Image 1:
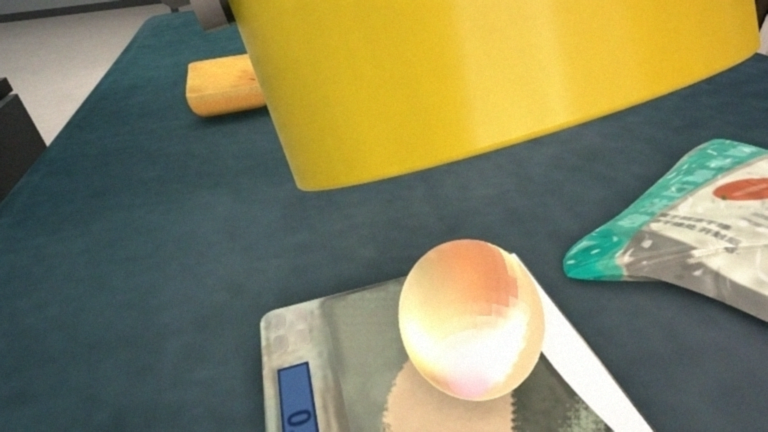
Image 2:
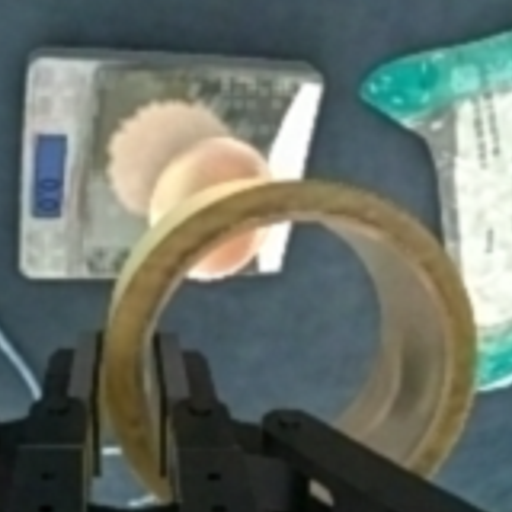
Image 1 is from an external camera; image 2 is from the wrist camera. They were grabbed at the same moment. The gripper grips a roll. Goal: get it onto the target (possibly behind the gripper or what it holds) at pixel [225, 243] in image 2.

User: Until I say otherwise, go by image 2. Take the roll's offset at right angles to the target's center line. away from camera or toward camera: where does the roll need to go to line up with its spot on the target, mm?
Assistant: toward camera, 4 mm
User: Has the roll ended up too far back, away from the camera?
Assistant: Yes
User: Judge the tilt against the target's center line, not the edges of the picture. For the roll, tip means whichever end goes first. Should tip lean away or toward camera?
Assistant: toward
